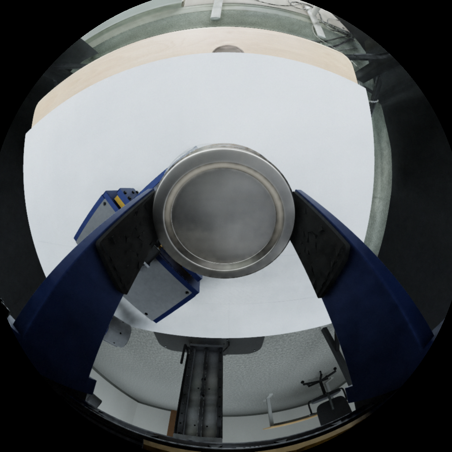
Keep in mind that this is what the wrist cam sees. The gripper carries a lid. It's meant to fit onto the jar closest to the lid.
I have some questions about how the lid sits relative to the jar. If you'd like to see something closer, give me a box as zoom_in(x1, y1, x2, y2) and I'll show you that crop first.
zoom_in(110, 130, 300, 320)
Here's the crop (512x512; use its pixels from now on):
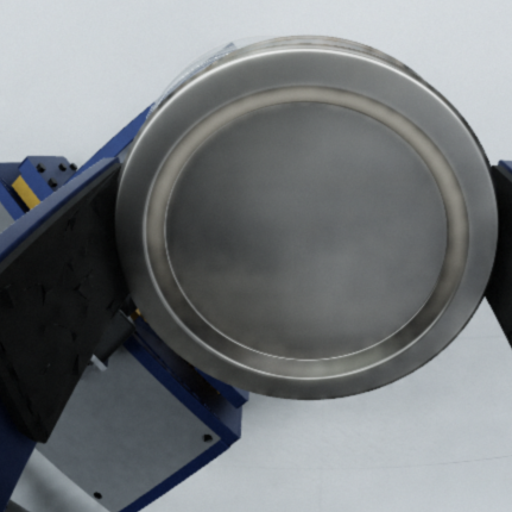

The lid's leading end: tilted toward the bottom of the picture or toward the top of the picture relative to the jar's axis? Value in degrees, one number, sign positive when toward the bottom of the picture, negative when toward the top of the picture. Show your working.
Leading end at [307, 212]
20 mm back along its center line: [304, 256]
If it were straight, that would be at [306, 235]
The difference has a component of 21.8 px toward the bottom of the picture
At about 5.68 px/mm, that's 21.8 / 5.68 = 3.8 mm
Its rear end leans asin(3.8 / 20) = 11° that way, so its leading end points toward the top of the picture
Answer: -11

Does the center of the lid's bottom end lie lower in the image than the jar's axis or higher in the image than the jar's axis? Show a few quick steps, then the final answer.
Leading end at [307, 212], jar at [254, 171]
Gap along the axis ≈ 10.2 mm
Pushed straight on, it lands at [307, 204]
Its miss has a component of 33.5 px toward the bottom of the picture
Scale that way ≈ 4.23 px/mm
Offset = 33.5 / 4.23 = 7.9 mm
Answer: Lower

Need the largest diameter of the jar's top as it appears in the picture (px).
253 px

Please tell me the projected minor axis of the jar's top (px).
247 px

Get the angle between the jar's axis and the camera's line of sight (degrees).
9°

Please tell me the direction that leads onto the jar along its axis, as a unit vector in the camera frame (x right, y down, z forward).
[0.00, -0.29, 0.96]

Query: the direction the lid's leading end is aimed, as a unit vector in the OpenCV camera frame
[0.01, -0.47, 0.88]
